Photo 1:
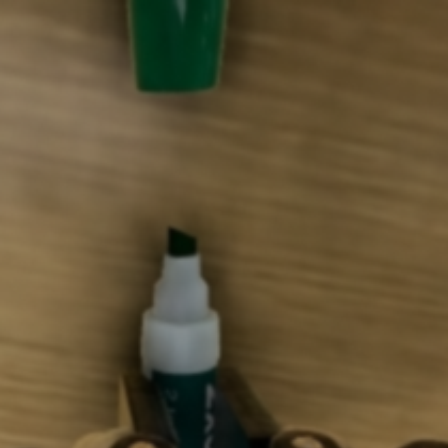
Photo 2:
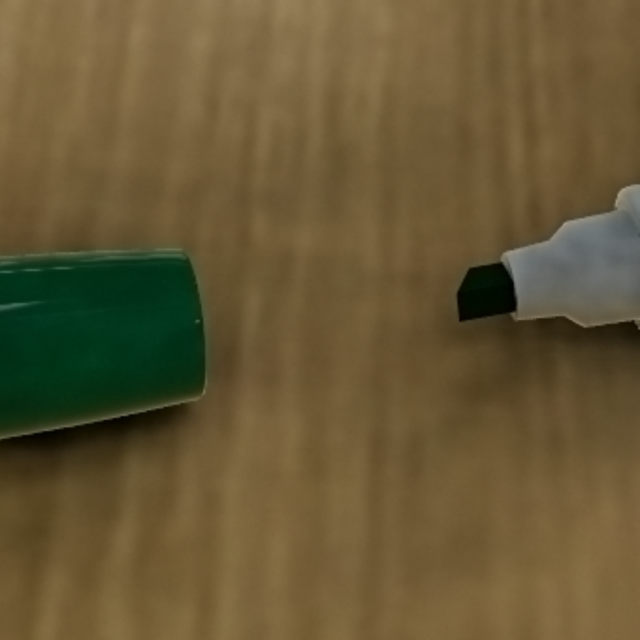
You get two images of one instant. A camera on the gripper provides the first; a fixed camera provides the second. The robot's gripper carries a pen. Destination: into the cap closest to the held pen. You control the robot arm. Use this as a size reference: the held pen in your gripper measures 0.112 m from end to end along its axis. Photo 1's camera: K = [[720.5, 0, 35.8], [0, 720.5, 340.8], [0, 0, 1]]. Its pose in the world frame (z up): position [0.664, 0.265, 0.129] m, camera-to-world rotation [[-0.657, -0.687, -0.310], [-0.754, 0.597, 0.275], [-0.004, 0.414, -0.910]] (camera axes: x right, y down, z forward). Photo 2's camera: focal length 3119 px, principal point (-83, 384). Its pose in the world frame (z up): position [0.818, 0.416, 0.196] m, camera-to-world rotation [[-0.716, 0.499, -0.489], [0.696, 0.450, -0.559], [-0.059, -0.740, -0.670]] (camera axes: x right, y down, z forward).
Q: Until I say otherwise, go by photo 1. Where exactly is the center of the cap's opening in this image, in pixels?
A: (176, 88)
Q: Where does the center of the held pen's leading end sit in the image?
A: (177, 226)
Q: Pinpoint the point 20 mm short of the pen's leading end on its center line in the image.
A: (176, 317)
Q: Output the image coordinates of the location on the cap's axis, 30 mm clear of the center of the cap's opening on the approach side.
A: (174, 239)
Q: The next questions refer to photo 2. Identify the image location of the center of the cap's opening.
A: (192, 323)
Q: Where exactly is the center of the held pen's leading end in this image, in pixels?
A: (454, 301)
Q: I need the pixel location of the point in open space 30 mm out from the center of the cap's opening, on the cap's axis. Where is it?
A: (478, 288)
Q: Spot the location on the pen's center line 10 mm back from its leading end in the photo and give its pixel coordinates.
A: (549, 283)
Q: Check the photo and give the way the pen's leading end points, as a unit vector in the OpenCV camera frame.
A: [-0.98, 0.18, 0.03]
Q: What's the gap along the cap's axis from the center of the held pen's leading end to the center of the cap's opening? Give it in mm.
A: 27.9 mm
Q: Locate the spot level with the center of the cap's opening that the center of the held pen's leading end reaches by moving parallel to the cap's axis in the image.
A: (190, 333)
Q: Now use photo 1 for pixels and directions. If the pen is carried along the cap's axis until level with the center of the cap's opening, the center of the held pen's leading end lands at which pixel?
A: (179, 86)
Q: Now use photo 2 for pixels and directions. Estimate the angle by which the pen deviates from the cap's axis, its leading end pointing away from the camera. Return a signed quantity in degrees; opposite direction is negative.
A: 4.5
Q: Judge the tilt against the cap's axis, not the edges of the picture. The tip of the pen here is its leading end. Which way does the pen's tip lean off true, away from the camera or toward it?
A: Away
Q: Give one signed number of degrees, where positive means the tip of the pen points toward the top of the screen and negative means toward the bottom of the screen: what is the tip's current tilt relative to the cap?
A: -3.2
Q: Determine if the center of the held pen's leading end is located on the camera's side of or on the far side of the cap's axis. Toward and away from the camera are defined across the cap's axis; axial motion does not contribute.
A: far side
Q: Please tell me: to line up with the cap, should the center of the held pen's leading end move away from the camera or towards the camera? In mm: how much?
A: 2.4 mm towards
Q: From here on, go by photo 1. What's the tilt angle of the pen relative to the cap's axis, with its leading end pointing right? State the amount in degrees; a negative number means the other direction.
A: 0.3
